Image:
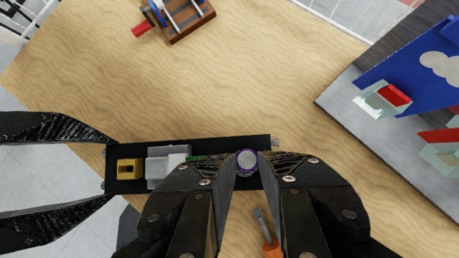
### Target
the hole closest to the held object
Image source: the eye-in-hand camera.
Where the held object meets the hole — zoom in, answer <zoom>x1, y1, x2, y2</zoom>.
<zoom>200, 110, 300, 210</zoom>
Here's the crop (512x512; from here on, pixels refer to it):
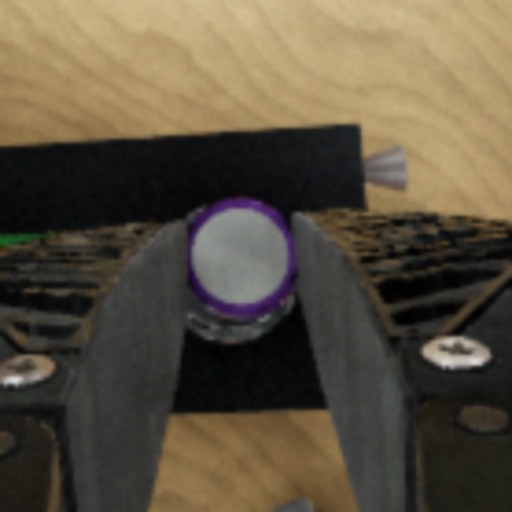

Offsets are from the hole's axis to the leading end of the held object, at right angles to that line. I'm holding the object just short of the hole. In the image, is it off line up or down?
up

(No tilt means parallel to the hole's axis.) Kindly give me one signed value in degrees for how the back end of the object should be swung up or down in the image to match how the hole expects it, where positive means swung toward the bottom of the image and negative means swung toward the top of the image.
+10.6°

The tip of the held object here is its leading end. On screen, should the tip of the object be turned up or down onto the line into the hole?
up

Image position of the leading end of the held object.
(241, 264)

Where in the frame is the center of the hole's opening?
(229, 272)

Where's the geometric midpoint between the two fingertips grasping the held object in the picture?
(240, 251)

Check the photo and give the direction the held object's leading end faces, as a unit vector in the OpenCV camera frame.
[0.12, 0.30, 0.94]

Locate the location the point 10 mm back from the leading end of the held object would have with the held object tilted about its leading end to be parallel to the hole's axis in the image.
(241, 268)

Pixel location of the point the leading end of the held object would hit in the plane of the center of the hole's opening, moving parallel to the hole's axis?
(241, 263)
